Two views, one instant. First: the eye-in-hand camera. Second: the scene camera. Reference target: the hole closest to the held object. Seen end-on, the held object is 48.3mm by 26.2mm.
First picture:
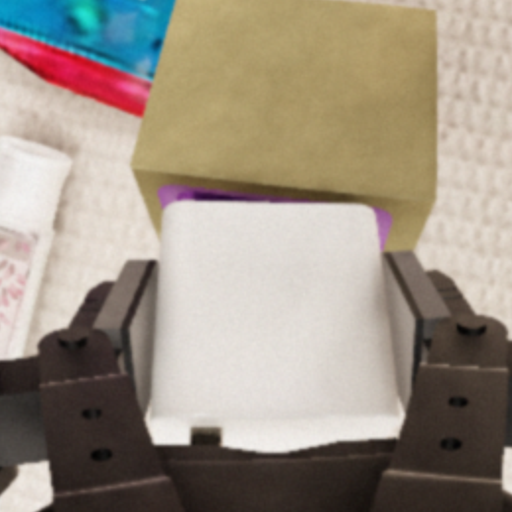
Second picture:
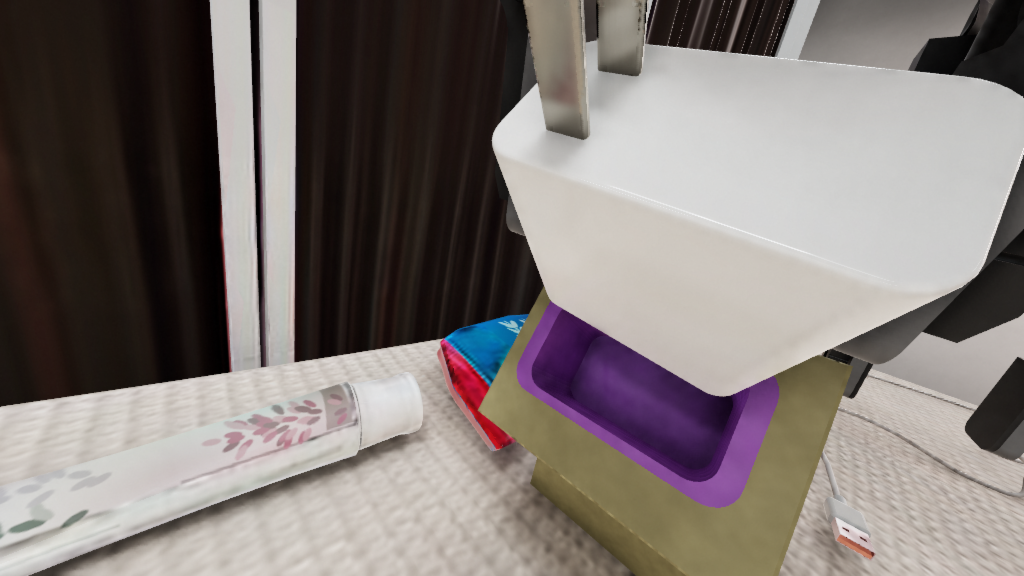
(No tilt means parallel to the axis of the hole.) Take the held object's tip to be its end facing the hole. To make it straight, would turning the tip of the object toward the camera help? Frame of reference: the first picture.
Yes
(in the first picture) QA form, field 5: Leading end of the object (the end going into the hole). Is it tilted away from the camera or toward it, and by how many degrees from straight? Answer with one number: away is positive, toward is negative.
9.1°
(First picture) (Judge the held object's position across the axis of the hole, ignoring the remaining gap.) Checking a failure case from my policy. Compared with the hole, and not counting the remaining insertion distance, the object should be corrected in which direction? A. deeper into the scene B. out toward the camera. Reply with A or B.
A
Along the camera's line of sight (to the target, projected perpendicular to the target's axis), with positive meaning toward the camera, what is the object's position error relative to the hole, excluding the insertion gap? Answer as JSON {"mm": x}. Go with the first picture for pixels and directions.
{"mm": 18.7}
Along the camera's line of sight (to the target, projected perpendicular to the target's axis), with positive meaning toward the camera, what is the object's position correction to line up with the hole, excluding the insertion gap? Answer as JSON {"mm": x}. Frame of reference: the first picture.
{"mm": -18.7}
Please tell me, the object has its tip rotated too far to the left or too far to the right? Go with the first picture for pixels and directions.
Too far to the left.
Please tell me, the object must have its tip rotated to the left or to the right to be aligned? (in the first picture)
To the right.
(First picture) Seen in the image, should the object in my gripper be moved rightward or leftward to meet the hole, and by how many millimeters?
Rightward, 1.4 mm
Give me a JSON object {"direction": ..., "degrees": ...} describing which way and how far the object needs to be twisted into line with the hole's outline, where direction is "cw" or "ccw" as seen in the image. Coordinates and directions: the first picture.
{"direction": "ccw", "degrees": 5.2}
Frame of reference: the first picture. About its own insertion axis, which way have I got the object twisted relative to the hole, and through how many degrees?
Clockwise, through 5.2 degrees.
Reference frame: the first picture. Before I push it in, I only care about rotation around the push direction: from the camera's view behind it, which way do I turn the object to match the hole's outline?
Counterclockwise
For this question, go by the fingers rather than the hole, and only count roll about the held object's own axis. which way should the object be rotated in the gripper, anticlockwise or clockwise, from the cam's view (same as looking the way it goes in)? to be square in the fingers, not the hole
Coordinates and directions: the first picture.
anticlockwise
